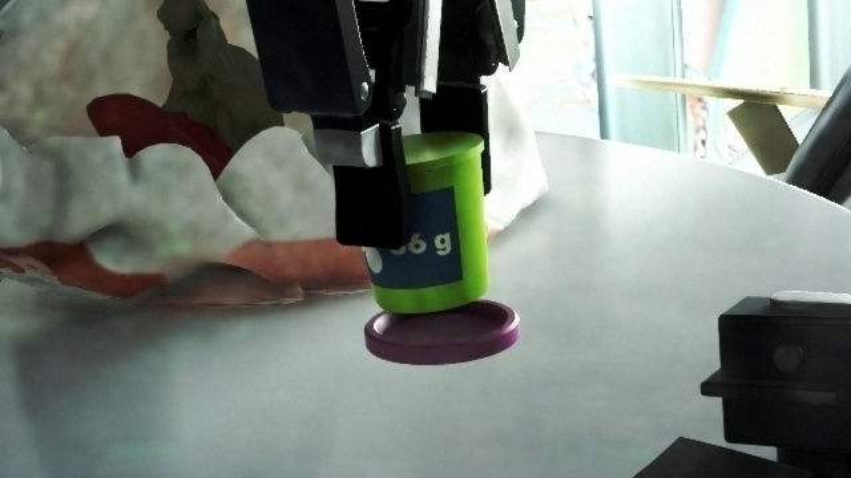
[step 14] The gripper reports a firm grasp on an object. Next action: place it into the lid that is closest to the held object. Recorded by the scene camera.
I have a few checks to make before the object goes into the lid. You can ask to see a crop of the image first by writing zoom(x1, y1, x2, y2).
zoom(270, 110, 580, 420)
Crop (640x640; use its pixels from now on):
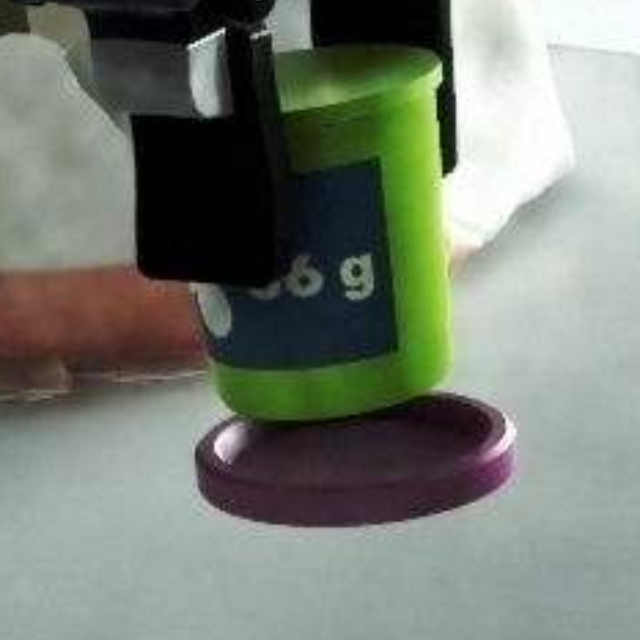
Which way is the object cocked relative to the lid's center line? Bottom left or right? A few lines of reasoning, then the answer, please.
Bottom at (335, 383)
30 mm back along its center line: (307, 189)
If it were straight, that would be at (320, 188)
The difference has a component of 13.4 px left
At about 6.77 px/mm, that's 13.4 / 6.77 = 2.0 mm
Its top leans asin(2.0 / 30) = 4° that way, so its bottom points right
Answer: Right
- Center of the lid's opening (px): (354, 434)
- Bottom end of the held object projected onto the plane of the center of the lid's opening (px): (339, 432)
